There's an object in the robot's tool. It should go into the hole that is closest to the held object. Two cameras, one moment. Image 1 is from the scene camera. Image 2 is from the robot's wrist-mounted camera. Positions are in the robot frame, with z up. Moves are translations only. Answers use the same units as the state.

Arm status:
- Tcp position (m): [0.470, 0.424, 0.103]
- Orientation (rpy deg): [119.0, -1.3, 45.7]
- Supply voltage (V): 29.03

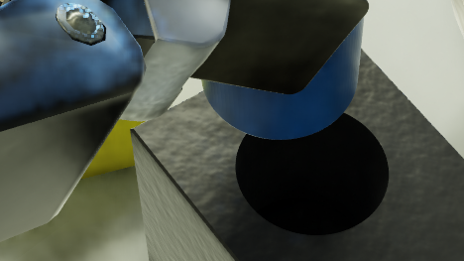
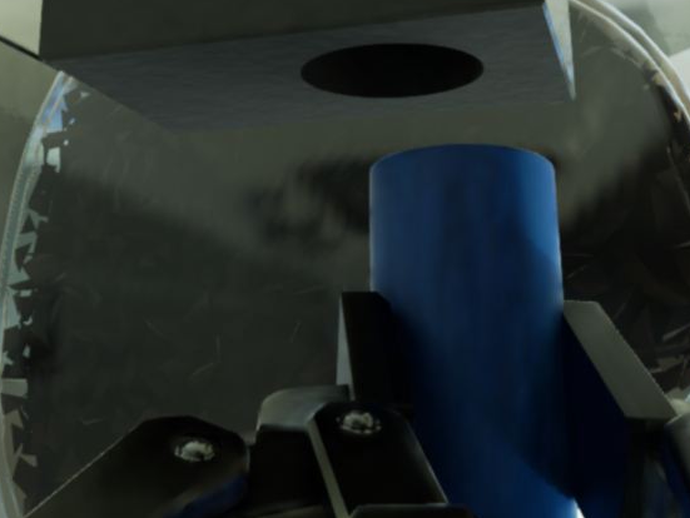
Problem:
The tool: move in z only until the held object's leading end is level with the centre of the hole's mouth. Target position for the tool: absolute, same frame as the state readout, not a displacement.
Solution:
[0.470, 0.424, 0.085]

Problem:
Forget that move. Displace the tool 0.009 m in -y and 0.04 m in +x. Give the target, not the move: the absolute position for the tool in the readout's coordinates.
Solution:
[0.510, 0.415, 0.103]

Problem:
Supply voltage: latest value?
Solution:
29.03 V
